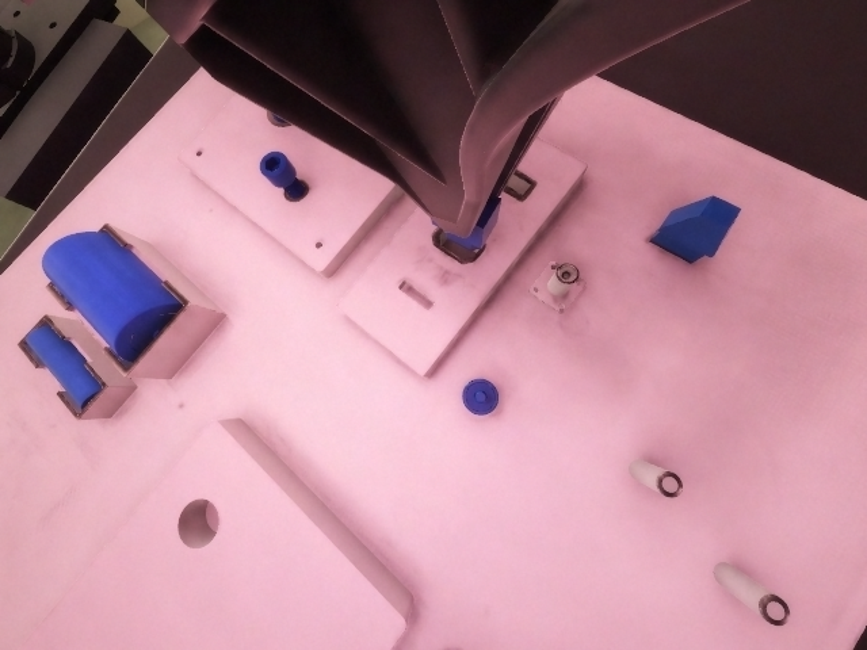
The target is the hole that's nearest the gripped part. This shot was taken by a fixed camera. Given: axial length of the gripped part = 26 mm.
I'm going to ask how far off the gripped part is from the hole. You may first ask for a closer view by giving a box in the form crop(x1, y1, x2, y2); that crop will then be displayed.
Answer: crop(410, 150, 550, 290)
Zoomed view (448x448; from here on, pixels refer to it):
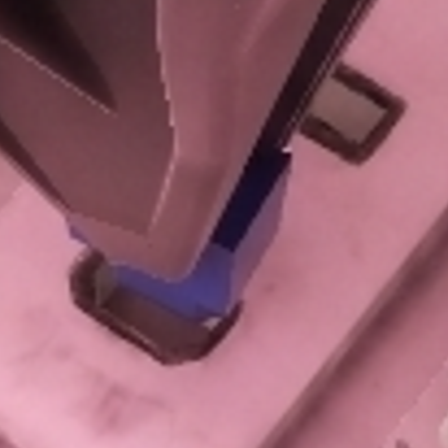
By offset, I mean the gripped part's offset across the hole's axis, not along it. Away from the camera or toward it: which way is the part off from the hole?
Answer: toward
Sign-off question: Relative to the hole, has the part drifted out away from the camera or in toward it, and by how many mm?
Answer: In toward the camera, 1.4 mm
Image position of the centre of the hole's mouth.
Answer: (151, 299)
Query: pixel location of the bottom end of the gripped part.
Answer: (173, 275)
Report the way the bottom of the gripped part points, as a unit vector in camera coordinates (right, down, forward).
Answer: [0.10, 0.17, 0.98]
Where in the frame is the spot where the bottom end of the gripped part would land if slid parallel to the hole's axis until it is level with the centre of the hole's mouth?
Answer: (175, 305)
